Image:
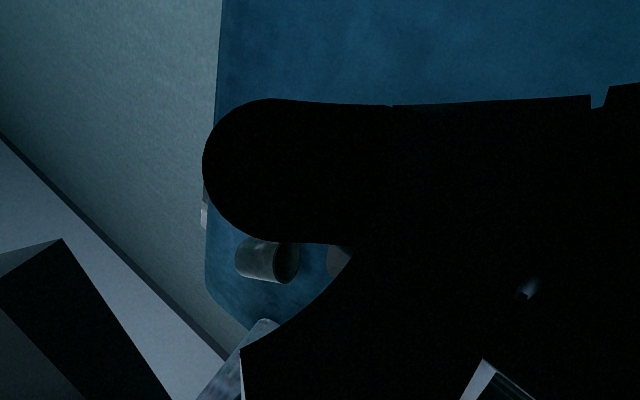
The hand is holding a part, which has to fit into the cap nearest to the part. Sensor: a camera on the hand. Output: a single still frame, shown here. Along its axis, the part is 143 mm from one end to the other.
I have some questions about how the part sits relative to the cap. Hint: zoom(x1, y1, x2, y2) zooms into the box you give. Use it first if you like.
zoom(250, 180, 380, 310)
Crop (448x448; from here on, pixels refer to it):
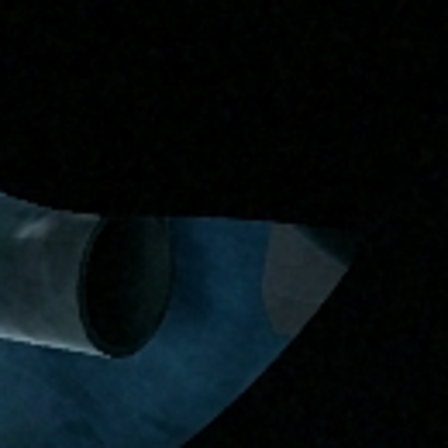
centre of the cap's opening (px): [131, 275]
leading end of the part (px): [295, 260]
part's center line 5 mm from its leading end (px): [325, 267]
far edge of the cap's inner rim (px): [169, 278]
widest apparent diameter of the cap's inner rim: 140 px
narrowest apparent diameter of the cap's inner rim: 83 px
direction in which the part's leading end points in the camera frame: [-0.86, -0.06, 0.51]
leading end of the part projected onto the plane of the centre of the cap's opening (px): [135, 248]
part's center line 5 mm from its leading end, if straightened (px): [325, 263]

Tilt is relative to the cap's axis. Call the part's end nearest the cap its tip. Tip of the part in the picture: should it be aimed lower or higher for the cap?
lower
